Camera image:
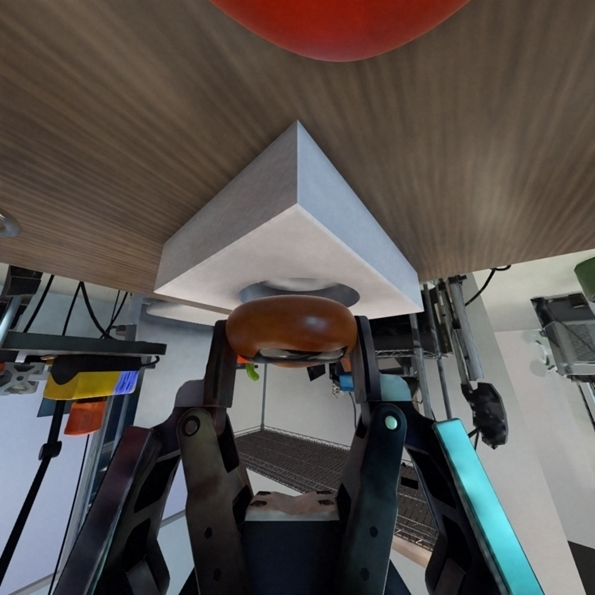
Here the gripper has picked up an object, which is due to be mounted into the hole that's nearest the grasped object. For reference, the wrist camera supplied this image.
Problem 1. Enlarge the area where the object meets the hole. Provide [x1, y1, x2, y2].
[180, 150, 460, 430]
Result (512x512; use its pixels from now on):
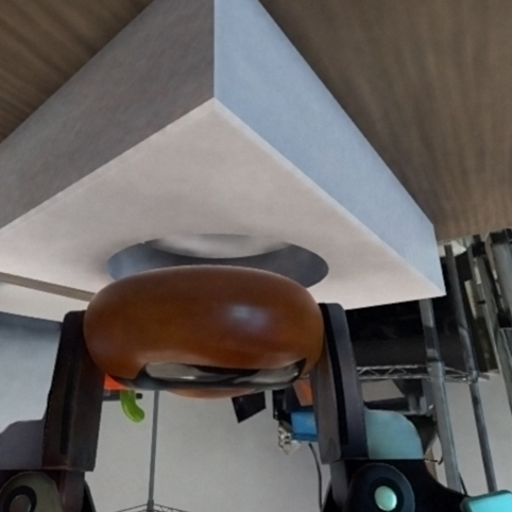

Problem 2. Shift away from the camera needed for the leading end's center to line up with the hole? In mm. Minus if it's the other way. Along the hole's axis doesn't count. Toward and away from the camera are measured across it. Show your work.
Leading end at (203, 289), hole at (216, 276)
Gap along the axis ≈ 5.6 mm
Pushed straight in, it lands at (203, 271)
Its miss has a component of 5.7 px towards the camera
Scale that way ≈ 1.01 px/mm
Offset = 5.7 / 1.01 = 5.6 mm
Final answer: 5.6

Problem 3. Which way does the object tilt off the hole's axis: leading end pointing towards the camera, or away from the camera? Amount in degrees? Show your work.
If it were straight, the object would be seen about 75° from end-on
It's seen about 76° from end-on
Its tail end leans 76 - 75 = 1° away from the camera, so its leading end points towards the camera
Final answer: 1° towards

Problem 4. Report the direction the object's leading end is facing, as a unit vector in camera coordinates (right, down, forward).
[-0.03, -0.96, 0.29]

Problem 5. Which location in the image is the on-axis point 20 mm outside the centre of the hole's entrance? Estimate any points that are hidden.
(217, 343)

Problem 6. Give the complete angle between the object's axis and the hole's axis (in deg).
2
